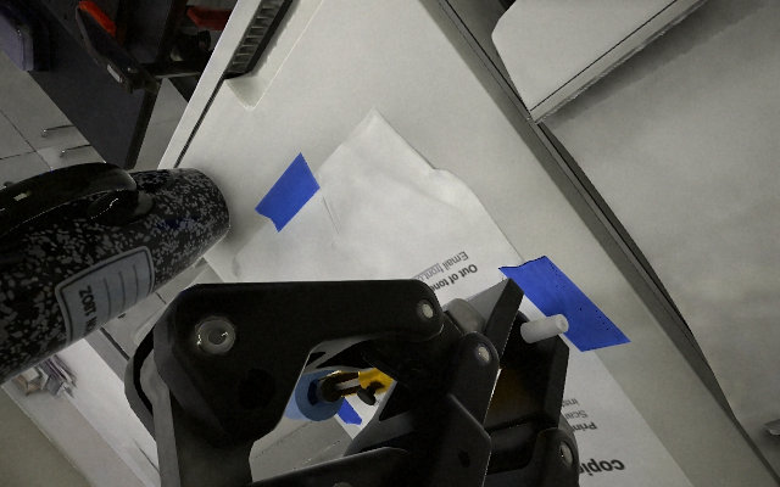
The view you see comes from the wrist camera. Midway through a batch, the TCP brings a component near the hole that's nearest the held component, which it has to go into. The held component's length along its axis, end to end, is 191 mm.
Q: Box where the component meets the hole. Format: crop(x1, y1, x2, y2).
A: crop(270, 300, 400, 430)
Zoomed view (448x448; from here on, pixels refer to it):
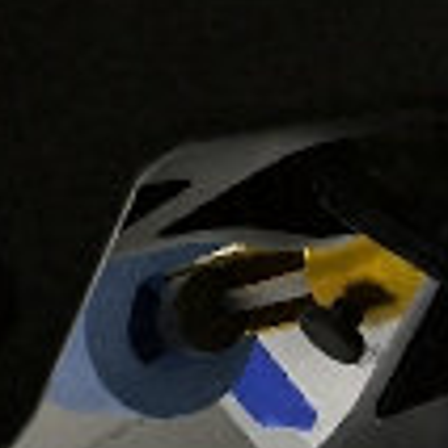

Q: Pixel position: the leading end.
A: (196, 309)

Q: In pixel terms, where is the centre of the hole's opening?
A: (174, 319)

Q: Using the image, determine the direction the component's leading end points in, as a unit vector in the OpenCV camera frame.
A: [-0.49, 0.39, 0.78]

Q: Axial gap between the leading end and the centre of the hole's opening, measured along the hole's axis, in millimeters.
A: 7.2 mm

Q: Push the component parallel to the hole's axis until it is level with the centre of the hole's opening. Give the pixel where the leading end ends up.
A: (183, 311)

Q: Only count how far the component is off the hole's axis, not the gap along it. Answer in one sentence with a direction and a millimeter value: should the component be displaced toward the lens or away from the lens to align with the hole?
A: It should be displaced 2.0 mm toward the lens.

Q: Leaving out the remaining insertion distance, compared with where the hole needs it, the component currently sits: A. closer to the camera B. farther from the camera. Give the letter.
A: B

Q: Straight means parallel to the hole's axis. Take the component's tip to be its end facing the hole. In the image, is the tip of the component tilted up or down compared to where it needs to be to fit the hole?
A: down

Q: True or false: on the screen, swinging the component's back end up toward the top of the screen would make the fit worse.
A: True

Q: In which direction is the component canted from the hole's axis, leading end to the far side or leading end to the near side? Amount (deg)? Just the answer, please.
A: Near side, 1.2°

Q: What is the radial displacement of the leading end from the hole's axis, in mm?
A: 2.5 mm
